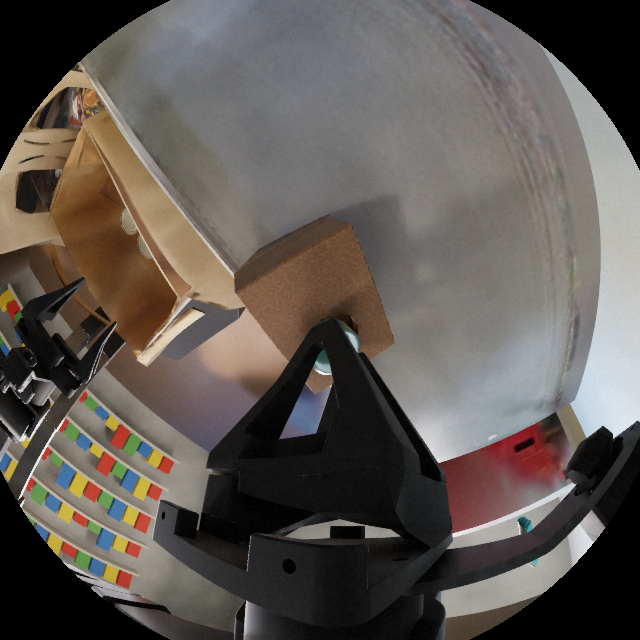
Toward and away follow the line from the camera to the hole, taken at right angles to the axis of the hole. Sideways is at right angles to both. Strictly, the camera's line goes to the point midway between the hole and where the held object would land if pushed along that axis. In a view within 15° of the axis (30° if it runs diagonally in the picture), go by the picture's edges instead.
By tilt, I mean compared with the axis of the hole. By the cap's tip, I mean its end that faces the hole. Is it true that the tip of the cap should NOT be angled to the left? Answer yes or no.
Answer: yes
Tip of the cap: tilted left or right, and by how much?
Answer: Left by 4°
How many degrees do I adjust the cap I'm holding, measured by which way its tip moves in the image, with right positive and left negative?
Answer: 4°
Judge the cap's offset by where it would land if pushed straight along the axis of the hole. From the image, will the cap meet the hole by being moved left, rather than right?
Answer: No
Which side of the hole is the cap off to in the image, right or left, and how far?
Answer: Left, 5 mm
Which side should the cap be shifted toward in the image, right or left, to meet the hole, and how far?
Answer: Right, 5 mm
